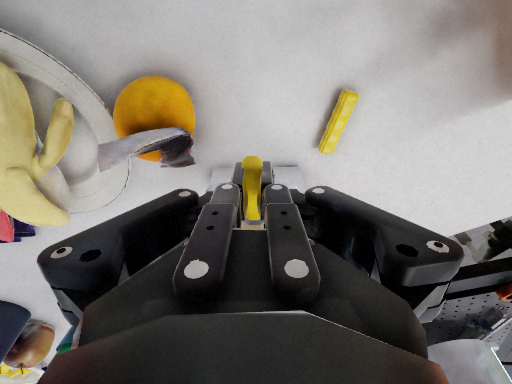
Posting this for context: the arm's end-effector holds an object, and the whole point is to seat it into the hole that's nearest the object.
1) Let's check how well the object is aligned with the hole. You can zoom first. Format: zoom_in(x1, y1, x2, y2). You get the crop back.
zoom_in(200, 150, 300, 250)
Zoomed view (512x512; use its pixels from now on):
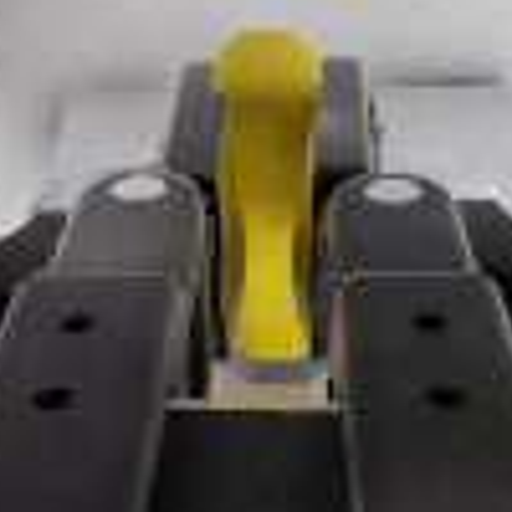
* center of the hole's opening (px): [278, 344]
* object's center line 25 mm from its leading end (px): [273, 216]
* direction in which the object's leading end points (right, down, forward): [0.01, 0.66, 0.75]
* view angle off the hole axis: 43.9°
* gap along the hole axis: 1.1 mm
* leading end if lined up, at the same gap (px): [277, 339]
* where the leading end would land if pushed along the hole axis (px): [277, 334]
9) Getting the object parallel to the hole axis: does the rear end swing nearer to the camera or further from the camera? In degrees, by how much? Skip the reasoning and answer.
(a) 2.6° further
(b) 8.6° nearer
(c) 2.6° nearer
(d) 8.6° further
d
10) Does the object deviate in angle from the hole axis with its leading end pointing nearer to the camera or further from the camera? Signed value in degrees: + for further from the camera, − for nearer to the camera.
8.6
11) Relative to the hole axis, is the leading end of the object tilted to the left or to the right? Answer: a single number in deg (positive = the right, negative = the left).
-0.2
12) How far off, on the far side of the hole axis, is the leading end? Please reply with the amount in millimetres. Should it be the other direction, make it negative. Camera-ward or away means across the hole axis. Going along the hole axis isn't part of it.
2.1
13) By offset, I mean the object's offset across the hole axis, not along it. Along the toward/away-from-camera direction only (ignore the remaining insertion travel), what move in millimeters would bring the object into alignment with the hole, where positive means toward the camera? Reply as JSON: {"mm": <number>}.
{"mm": 2.1}
